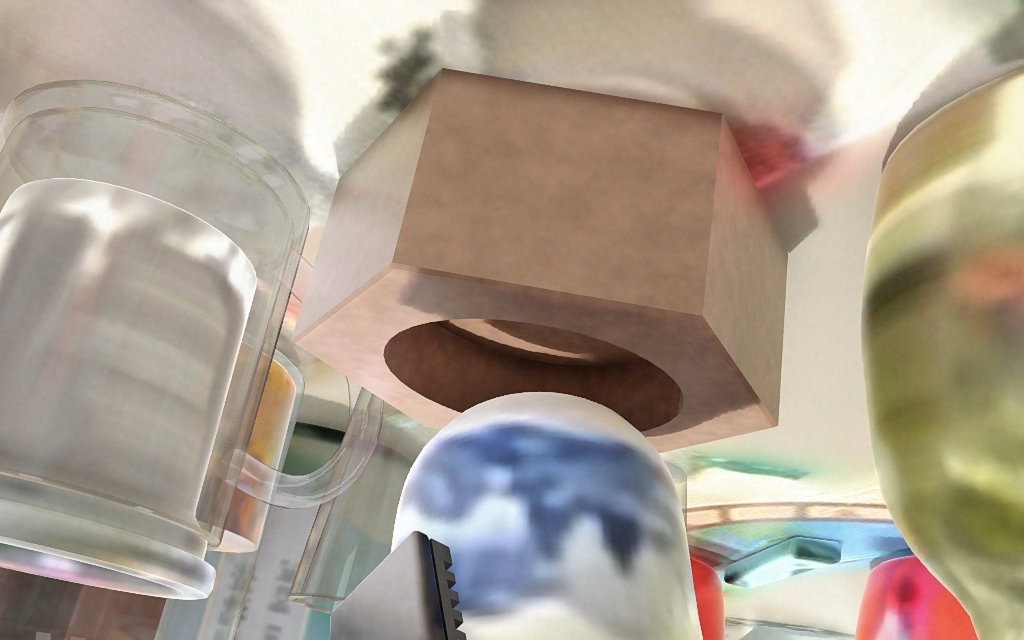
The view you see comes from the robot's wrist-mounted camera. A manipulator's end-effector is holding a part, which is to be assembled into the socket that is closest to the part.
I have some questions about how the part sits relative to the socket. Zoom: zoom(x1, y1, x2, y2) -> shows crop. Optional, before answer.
zoom(250, 60, 830, 640)
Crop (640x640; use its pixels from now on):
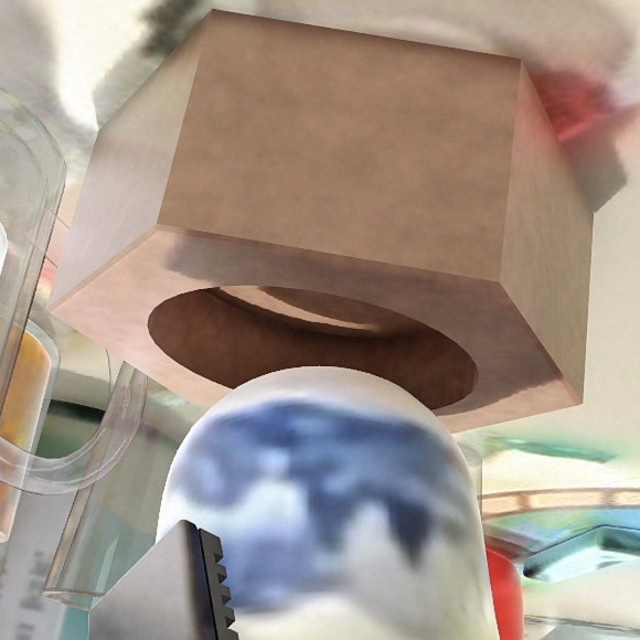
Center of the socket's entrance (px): (310, 358)
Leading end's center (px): (318, 423)
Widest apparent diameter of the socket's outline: 335 px
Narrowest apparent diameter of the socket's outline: 116 px
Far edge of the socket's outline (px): (303, 407)
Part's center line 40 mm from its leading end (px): (319, 622)
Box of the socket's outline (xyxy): [147, 285, 478, 414]
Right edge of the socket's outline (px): (475, 387)
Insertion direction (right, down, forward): [0.17, -0.90, 0.40]
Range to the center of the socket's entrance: 18.8 cm
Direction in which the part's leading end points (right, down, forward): [0.02, -0.76, 0.65]
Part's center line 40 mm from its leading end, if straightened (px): (283, 634)
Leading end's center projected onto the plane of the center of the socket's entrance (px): (325, 385)

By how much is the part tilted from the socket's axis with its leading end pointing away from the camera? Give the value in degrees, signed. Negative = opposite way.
17

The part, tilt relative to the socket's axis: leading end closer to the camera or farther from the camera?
Farther

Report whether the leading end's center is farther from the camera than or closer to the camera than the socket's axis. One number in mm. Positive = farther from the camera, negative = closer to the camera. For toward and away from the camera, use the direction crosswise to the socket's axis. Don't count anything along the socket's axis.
14

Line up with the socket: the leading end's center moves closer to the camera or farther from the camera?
Closer
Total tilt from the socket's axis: 19 degrees
